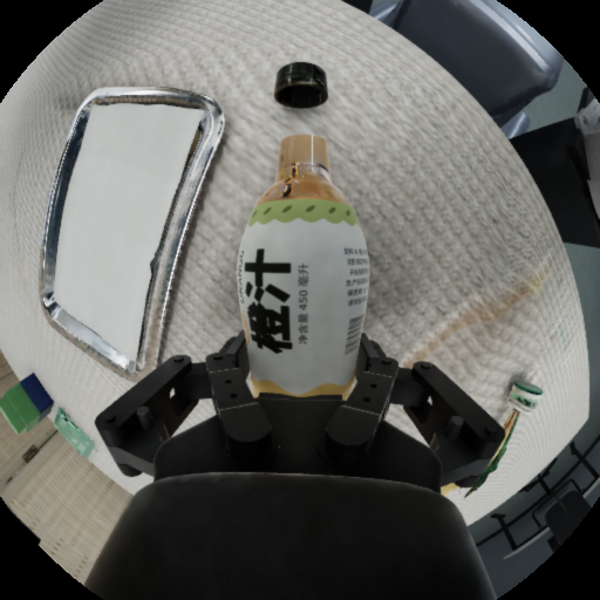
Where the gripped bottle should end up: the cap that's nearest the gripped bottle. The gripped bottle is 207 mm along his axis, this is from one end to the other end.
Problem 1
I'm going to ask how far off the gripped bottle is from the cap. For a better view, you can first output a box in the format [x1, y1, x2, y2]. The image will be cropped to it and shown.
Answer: [150, 0, 480, 330]
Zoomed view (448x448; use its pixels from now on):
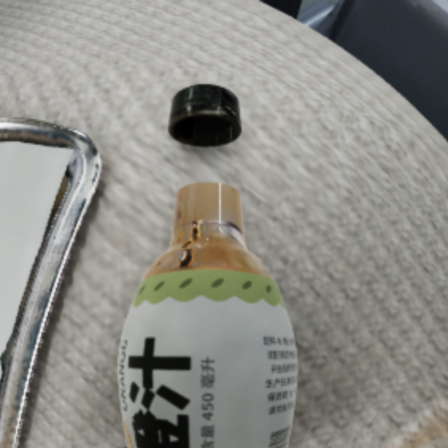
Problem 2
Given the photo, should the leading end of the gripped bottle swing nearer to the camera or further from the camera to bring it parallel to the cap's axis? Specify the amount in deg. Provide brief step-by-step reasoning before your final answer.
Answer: If it were straight, the gripped bottle would be seen about 69° from end-on
It's seen about 65° from end-on
Its rear end leans 69 - 65 = 4° nearer to the camera, so its leading end points further from the camera
So: 4° nearer
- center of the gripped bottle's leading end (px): (208, 195)
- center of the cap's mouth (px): (204, 131)
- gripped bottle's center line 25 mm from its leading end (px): (208, 252)
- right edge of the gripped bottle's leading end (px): (240, 196)
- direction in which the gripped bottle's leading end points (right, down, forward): [0.00, -0.98, -0.19]
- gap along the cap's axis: 33.5 mm
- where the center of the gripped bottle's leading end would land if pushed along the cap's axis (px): (208, 129)
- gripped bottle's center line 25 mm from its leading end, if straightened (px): (207, 253)
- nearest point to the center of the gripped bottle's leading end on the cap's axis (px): (203, 197)
